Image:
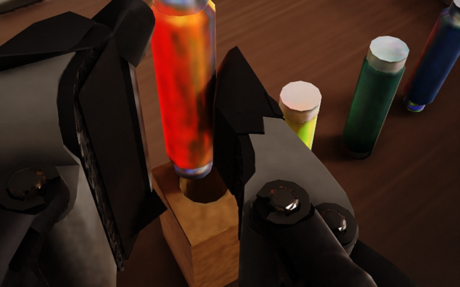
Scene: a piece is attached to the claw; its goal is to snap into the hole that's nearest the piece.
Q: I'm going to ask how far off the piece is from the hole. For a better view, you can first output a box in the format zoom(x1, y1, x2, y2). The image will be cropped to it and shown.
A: zoom(80, 20, 300, 240)
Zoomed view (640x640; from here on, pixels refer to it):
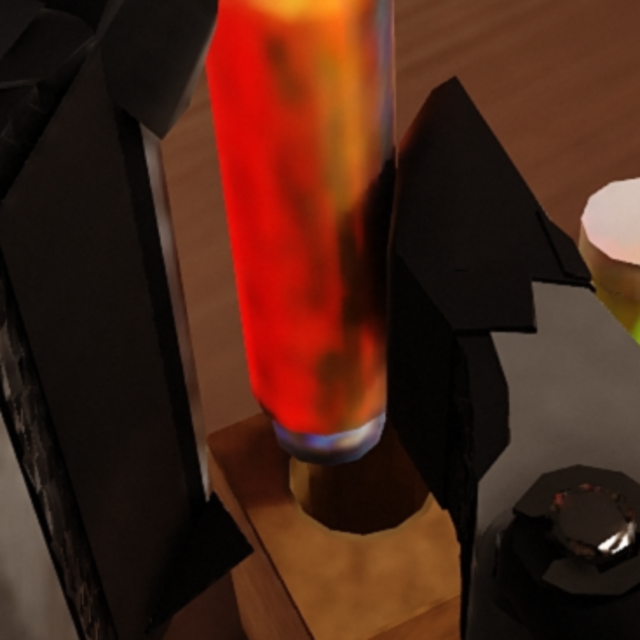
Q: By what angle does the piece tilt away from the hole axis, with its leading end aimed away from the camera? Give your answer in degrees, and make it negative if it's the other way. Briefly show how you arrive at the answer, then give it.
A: Leading end at [328, 421]
30 mm back along its center line: [312, 211]
If it were straight, that would be at [316, 232]
The difference has a component of 22.2 px further from the camera
At about 8.19 px/mm, that's 22.2 / 8.19 = 2.7 mm
Its top leans asin(2.7 / 30) = 5° that way, so its leading end points nearer to the camera
Answer: -5
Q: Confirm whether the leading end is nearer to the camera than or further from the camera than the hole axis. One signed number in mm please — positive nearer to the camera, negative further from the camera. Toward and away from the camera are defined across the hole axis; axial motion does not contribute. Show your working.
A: Leading end at [328, 421], hole at [362, 470]
Gap along the axis ≈ 5.7 mm
Pushed straight in, it lands at [330, 450]
Its miss has a component of 21.8 px further from the camera
Scale that way ≈ 7.65 px/mm
Offset = 21.8 / 7.65 = 2.8 mm
Answer: -2.8
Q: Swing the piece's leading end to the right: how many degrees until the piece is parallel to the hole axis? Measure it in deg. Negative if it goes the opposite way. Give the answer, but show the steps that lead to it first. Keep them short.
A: Leading end at [328, 421]
30 mm back along its center line: [312, 211]
If it were straight, that would be at [316, 232]
The difference has a component of 2.6 px to the left
At about 11.19 px/mm, that's 2.6 / 11.19 = 0.2 mm
Its top leans asin(0.2 / 30) = 0° that way
Answer: 0
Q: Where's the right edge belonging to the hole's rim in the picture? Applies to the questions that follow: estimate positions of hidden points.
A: [435, 466]
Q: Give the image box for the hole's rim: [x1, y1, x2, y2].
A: [289, 411, 433, 534]
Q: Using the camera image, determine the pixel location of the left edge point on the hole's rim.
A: [288, 474]
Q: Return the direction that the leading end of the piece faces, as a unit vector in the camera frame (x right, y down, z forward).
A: [-0.01, 0.67, 0.74]
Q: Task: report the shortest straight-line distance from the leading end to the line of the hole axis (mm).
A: 4.4 mm
